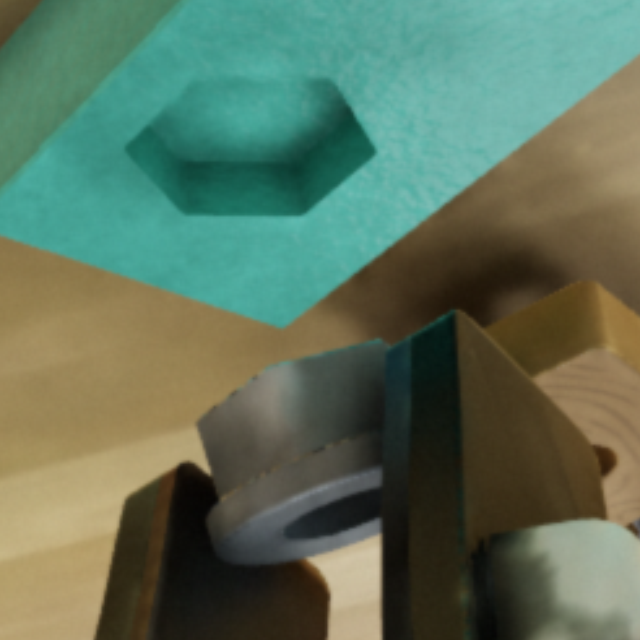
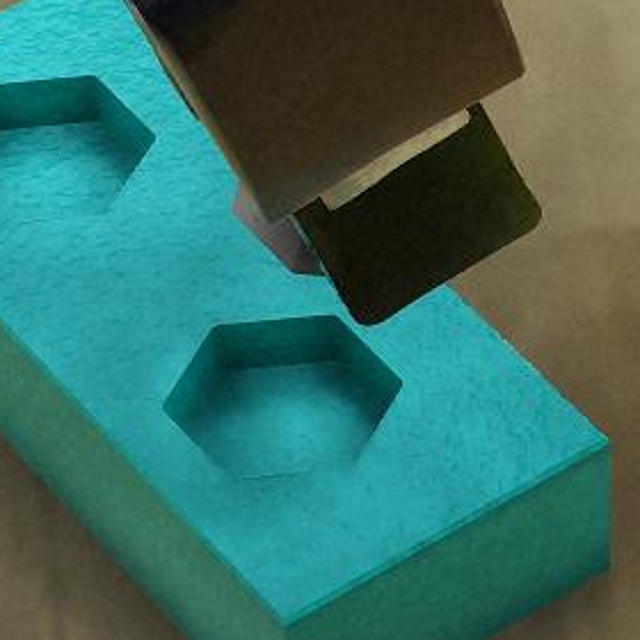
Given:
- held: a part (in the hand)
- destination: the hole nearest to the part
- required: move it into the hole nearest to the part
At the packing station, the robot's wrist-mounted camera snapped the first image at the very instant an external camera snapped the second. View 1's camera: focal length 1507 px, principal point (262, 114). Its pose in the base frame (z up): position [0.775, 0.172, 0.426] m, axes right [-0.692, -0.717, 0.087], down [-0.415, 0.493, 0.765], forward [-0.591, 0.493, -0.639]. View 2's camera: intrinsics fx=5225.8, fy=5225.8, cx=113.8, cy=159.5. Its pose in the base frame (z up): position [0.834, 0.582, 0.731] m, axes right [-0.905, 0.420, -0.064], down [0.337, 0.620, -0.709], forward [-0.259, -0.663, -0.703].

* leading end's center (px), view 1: (306, 391)
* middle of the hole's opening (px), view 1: (252, 150)
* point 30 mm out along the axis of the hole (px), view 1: (281, 425)
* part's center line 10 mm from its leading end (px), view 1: (341, 495)
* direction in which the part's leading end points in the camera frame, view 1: [-0.30, -0.83, 0.48]
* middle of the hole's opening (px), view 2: (282, 395)
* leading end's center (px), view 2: (334, 224)
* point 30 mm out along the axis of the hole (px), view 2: (270, 190)
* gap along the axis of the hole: 24 mm
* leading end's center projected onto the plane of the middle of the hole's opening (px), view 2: (342, 386)
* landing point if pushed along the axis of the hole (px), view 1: (281, 182)
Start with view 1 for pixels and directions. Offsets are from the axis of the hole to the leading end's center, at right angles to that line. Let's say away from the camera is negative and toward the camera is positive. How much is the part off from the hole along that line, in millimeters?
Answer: -6 mm
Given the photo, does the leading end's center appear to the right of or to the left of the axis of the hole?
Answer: right
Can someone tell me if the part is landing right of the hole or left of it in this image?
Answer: It's landing right of it.
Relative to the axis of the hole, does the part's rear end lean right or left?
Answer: right
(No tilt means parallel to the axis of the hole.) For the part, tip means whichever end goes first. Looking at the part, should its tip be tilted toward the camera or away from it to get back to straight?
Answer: away
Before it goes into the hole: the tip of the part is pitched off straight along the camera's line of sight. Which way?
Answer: Toward the lens
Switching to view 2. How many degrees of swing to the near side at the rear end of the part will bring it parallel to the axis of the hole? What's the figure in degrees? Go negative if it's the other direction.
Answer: 9
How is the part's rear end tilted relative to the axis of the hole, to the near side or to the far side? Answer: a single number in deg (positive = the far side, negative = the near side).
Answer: 9
